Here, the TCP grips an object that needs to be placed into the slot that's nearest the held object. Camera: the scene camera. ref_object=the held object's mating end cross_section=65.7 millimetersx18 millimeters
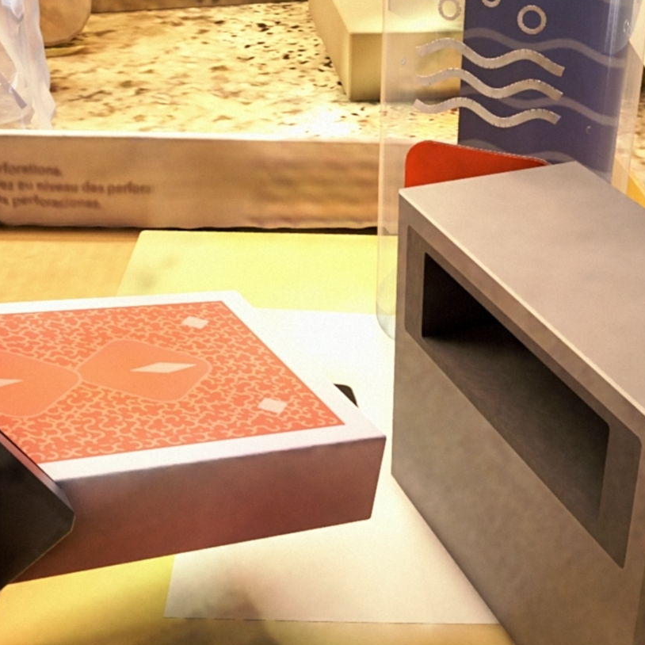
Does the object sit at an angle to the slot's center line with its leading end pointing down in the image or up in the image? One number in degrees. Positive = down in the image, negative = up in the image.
5
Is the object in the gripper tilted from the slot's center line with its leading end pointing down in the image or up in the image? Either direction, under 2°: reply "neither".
Down
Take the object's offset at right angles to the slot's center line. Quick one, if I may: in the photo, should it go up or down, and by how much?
Down, 5.0 mm
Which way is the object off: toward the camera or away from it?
Away from the camera, 31.5 mm.
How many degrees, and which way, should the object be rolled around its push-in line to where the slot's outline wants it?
2° clockwise.
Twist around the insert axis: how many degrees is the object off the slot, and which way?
2°, counterclockwise
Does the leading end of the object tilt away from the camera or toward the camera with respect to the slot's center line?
Away
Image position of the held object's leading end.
(298, 394)
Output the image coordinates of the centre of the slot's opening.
(502, 375)
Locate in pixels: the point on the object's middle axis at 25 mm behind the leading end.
(181, 407)
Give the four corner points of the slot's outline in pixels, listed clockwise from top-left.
(424, 248), (610, 426), (597, 528), (421, 336)
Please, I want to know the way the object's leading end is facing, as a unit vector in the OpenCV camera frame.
[0.84, -0.06, 0.54]
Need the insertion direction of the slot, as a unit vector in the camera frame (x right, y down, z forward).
[0.91, -0.18, 0.38]
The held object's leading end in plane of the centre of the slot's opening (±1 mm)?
No
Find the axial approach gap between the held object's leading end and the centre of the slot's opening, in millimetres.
29.7
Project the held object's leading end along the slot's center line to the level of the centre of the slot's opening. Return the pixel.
(432, 364)
